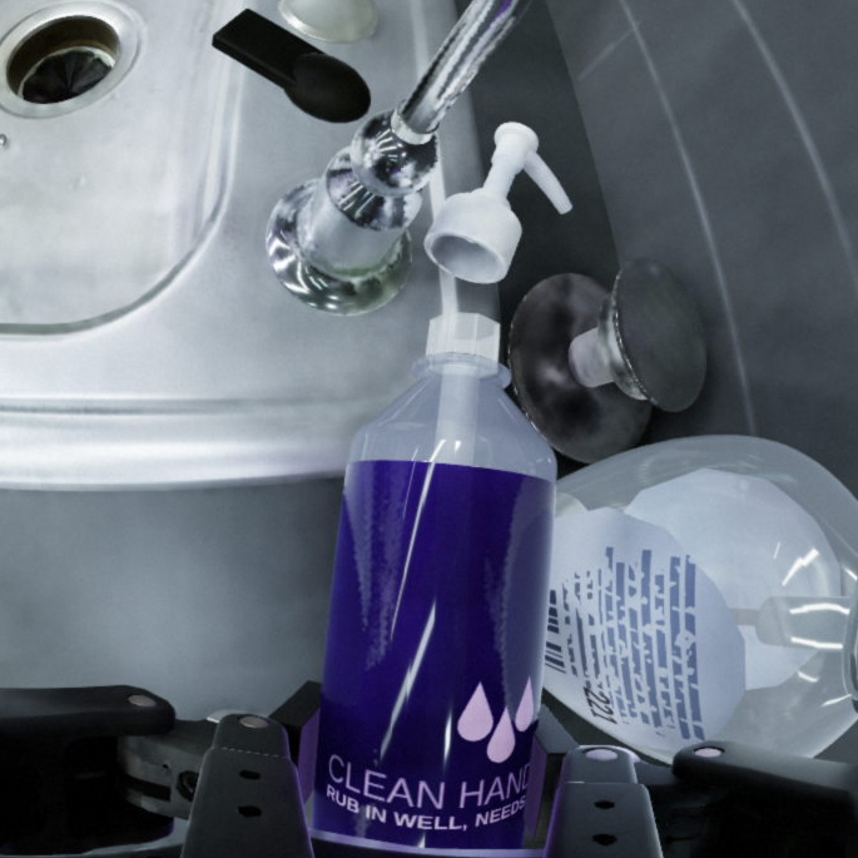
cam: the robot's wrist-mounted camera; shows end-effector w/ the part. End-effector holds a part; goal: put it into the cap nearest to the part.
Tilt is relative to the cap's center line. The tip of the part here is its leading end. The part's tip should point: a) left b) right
b
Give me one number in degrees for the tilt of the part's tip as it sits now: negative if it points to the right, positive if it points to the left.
+15.3°
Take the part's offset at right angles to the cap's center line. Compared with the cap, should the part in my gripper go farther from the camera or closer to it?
It should go farther from the camera.
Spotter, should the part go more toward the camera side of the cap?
No
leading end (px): (465, 328)
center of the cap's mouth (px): (464, 259)
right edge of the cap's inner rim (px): (498, 273)
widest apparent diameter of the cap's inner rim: 73 px
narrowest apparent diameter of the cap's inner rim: 37 px
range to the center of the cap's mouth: 14.4 cm
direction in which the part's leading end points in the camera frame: [0.09, -0.90, 0.43]
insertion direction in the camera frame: [0.35, -0.84, 0.41]
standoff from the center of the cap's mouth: 19.9 mm
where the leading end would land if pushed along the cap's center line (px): (491, 265)
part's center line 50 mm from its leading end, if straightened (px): (387, 517)
